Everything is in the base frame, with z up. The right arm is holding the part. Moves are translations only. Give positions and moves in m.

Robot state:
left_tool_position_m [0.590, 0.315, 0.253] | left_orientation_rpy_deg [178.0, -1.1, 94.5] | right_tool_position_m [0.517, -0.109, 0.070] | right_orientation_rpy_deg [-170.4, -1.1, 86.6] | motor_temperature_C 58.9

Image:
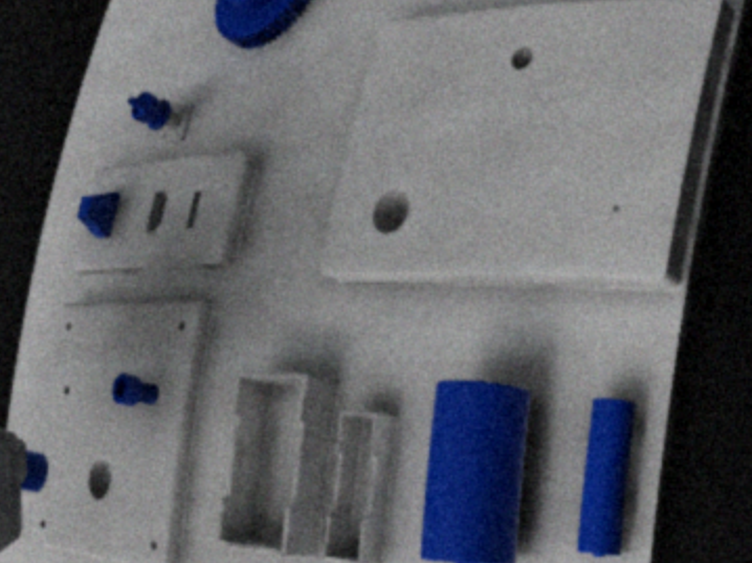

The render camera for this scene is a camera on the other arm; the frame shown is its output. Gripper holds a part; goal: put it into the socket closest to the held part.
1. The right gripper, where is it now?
[0.517, -0.109, 0.070]
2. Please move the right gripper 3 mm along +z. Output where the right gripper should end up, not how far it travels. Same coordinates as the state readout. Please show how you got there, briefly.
Now at [0.517, -0.109, 0.070]
Move by [0.000, 0.000, 0.003]
x: 0.517 + 0.000 = 0.517
y: -0.109 + 0.000 = -0.109
z: 0.070 + 0.003 = 0.073
=> [0.517, -0.109, 0.073]
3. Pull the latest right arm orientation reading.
[-170.4, -1.1, 86.6]
